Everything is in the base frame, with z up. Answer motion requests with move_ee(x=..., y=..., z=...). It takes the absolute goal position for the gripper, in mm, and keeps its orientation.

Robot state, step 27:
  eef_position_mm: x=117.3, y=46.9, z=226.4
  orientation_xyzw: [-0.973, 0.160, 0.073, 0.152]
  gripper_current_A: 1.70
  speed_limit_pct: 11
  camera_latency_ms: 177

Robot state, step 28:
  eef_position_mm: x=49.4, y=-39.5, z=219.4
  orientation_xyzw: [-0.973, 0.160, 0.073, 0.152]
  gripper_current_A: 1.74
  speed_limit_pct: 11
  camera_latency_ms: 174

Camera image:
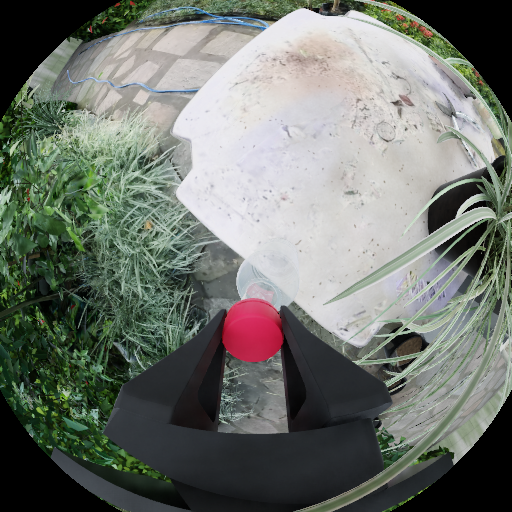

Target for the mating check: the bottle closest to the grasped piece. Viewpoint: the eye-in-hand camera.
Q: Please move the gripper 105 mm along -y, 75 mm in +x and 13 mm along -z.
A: move_ee(x=124.4, y=-144.5, z=206.4)
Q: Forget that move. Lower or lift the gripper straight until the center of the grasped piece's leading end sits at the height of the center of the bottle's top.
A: move_ee(x=49.4, y=-39.5, z=189.0)
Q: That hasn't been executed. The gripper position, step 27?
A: x=117.3, y=46.9, z=226.4
